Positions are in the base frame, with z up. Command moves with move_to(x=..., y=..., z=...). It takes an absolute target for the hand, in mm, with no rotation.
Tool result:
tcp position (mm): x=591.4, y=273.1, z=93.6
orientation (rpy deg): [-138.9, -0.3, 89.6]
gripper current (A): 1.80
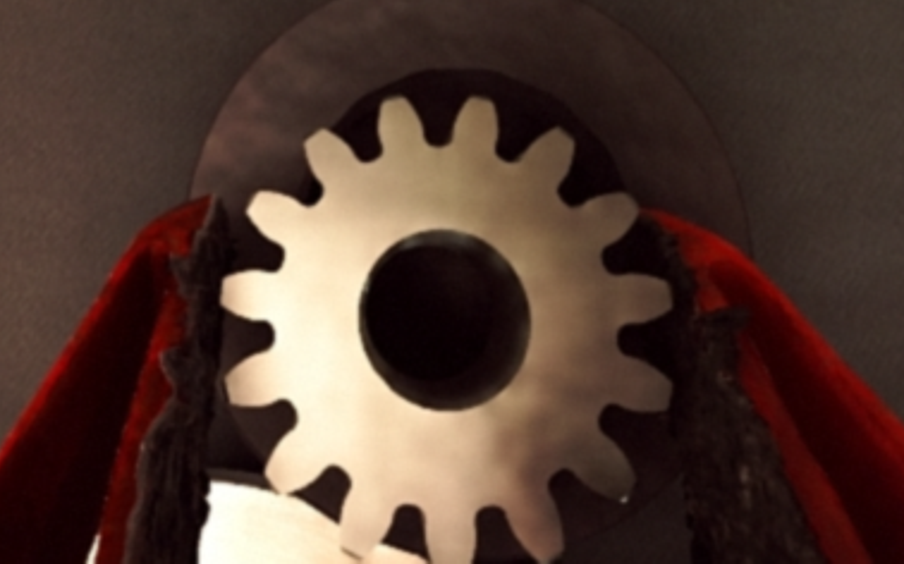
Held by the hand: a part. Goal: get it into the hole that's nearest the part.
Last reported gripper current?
1.80 A

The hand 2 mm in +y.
move_to(x=591.4, y=275.1, z=93.6)
